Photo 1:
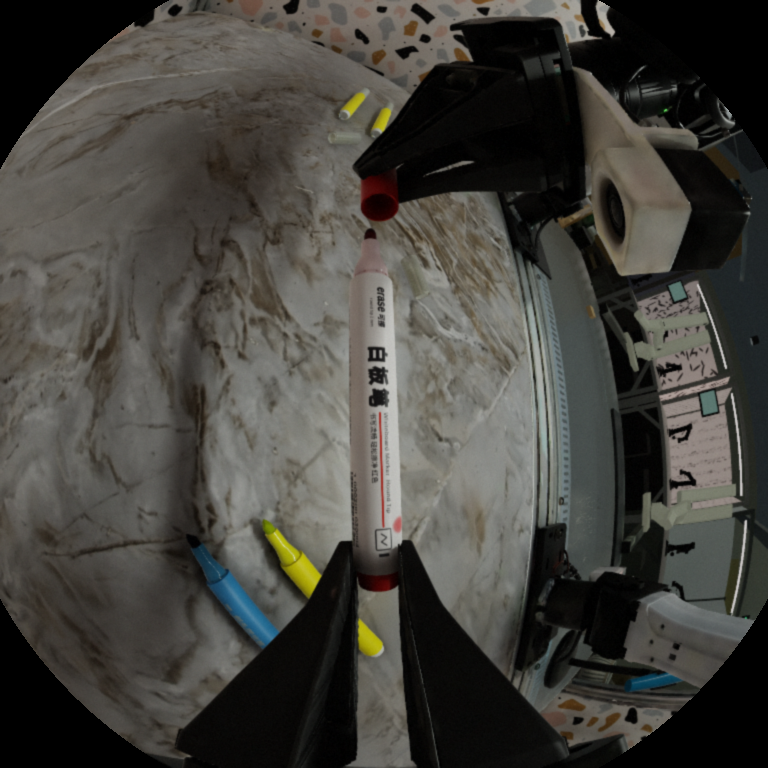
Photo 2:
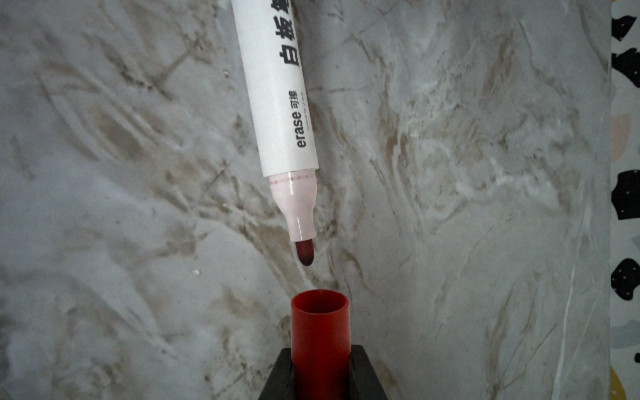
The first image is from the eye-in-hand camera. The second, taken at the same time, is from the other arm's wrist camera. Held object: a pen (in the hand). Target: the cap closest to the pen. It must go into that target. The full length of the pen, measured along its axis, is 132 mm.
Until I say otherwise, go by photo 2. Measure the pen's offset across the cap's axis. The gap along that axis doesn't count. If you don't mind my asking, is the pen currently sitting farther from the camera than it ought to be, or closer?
farther

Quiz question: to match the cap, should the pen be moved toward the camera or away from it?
Toward it

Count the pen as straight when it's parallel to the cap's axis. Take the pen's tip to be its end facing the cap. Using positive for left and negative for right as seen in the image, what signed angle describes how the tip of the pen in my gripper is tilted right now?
-9°

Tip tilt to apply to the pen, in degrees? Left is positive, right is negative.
+9°

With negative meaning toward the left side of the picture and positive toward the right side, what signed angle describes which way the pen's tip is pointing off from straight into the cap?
+9°

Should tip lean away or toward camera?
away

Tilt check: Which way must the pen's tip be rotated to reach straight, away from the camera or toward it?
The tip must be rotated 5° away from the camera.

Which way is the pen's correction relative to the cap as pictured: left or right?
Right
